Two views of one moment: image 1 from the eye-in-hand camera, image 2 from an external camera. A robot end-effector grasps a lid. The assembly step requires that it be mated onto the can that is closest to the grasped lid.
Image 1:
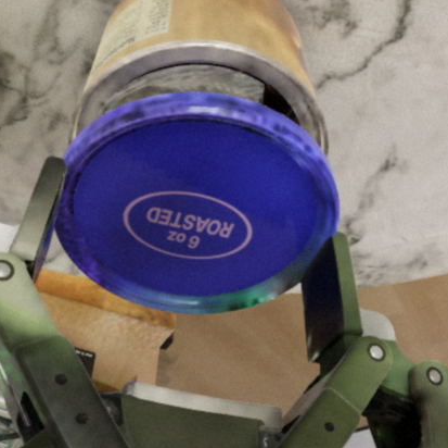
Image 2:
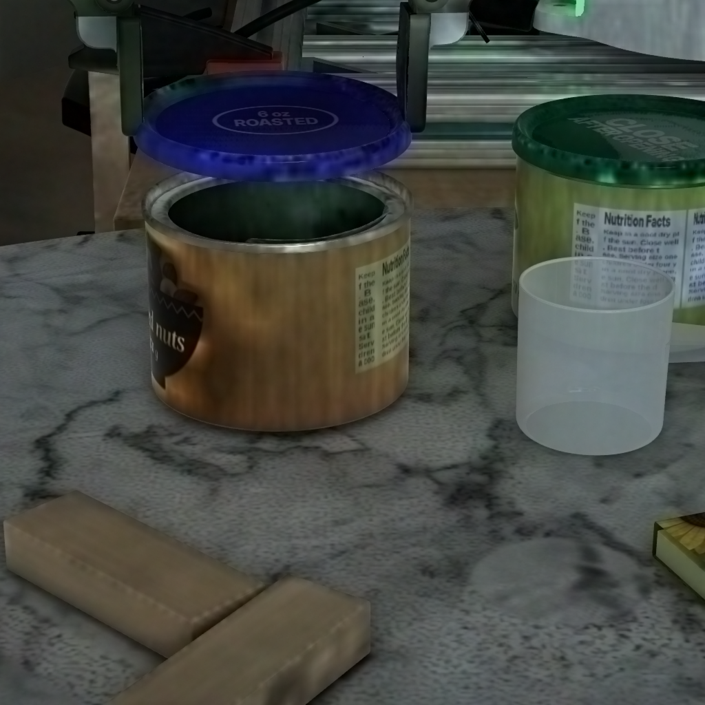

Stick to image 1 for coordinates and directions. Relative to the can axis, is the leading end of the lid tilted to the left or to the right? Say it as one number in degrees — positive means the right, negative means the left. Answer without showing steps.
0
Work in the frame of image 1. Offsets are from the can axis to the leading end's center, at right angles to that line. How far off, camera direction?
4.3 mm too far from the camera.
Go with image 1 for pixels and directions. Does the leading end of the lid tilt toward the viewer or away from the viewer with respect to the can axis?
away
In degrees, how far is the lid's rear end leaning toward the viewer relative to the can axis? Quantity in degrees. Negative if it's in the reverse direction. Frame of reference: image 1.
3
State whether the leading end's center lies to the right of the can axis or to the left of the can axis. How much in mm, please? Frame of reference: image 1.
0.3 mm left
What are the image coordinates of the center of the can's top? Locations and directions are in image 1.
(197, 159)
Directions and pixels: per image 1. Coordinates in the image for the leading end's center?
(194, 212)
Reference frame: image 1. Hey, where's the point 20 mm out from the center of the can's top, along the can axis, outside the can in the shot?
(196, 203)
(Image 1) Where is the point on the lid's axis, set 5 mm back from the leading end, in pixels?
(194, 224)
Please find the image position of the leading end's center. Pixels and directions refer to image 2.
(272, 134)
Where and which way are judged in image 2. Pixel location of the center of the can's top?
(277, 198)
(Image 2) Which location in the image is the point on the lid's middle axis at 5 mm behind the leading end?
(273, 118)
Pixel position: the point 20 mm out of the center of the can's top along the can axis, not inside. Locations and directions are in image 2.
(276, 137)
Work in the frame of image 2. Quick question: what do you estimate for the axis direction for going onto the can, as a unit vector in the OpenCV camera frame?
[0.00, 0.92, 0.39]
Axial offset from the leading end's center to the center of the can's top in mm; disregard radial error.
19.6 mm
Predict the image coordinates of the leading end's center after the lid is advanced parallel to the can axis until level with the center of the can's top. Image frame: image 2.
(273, 194)
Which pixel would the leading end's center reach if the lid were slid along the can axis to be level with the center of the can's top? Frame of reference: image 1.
(196, 169)
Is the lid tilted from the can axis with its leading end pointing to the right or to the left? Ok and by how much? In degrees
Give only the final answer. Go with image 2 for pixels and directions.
1° left
